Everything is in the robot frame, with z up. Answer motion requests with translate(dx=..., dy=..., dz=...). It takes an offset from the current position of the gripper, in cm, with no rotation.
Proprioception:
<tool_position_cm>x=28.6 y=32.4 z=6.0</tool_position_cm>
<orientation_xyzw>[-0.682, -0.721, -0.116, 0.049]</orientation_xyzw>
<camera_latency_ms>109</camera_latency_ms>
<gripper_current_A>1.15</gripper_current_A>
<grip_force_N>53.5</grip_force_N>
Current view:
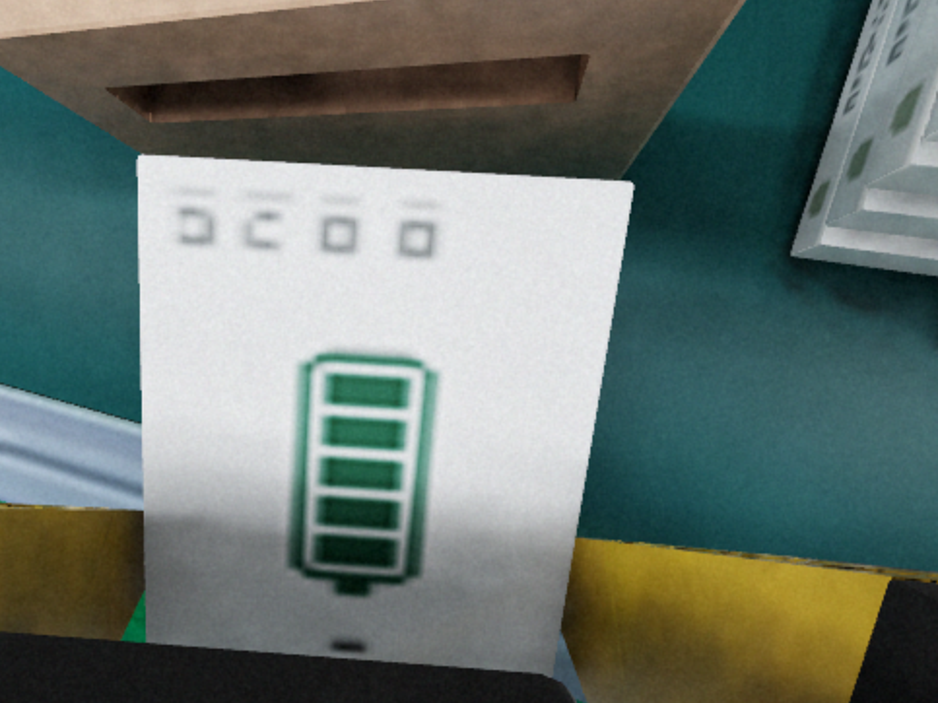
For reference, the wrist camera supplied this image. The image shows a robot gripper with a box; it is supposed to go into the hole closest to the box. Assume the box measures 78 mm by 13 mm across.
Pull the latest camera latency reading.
109 ms

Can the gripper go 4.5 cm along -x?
translate(dx=-4.5, dy=0.0, dz=0.0)
